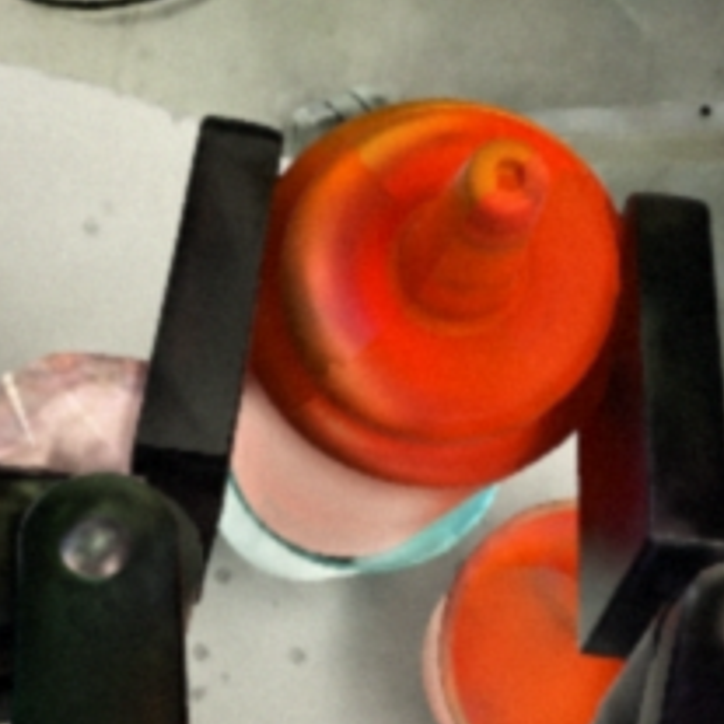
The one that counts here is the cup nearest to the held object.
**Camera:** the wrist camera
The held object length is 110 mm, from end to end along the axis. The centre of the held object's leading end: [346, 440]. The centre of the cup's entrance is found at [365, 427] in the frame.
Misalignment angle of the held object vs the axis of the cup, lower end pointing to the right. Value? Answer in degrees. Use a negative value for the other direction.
5
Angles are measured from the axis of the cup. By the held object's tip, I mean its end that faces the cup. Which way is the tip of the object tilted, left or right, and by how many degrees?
Right, 5 degrees
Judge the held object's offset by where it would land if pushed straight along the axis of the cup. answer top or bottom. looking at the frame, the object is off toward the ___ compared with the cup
bottom
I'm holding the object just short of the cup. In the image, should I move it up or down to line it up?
up
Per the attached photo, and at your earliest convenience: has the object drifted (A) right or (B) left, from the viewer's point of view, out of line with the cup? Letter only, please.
B
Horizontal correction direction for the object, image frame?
right
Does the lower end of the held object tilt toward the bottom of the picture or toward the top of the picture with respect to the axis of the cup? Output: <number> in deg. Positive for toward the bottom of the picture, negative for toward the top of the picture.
-7
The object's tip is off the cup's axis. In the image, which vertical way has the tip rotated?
Up
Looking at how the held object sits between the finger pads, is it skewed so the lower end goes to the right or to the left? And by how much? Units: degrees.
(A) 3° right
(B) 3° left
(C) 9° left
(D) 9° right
B
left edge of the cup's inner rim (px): [223, 421]
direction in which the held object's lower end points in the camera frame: [-0.13, 0.08, 0.99]
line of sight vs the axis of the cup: 17°
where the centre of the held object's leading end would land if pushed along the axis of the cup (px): [319, 468]
